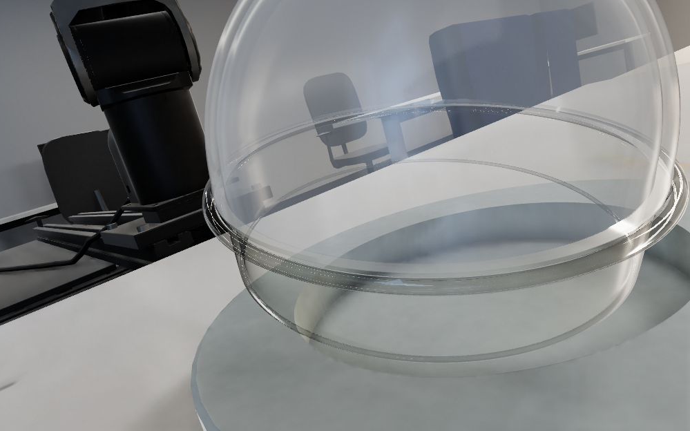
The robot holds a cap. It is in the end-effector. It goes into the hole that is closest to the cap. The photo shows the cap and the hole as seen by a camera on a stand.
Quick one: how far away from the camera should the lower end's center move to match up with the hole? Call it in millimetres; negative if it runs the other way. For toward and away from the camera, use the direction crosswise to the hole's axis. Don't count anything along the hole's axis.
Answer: 6
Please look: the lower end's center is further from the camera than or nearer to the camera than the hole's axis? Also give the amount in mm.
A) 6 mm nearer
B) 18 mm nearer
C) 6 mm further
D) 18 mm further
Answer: A
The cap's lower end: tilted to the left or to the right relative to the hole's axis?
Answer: Left
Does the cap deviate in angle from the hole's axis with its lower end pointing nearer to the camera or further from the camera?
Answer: Further
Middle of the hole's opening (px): (469, 261)
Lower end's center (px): (421, 226)
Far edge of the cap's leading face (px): (417, 161)
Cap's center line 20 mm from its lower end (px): (419, 138)
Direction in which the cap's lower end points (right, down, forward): [0.11, 0.89, 0.44]
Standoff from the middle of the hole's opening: 13 mm
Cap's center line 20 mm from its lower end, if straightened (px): (399, 137)
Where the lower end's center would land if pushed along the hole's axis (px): (433, 278)
